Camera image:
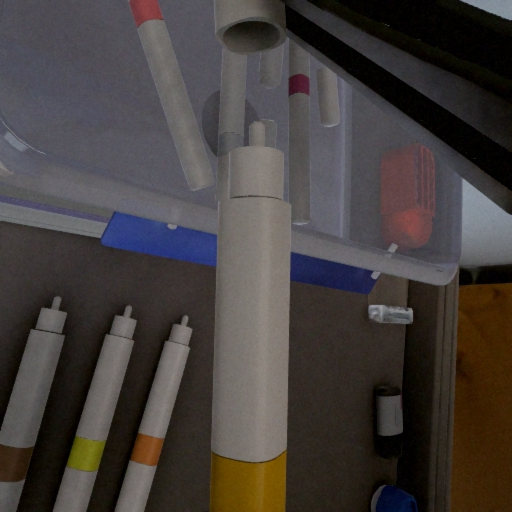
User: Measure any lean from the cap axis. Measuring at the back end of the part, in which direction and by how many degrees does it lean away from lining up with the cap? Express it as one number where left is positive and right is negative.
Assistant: +5°

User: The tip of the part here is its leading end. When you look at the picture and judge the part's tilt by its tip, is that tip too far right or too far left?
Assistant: The tip is too far right.
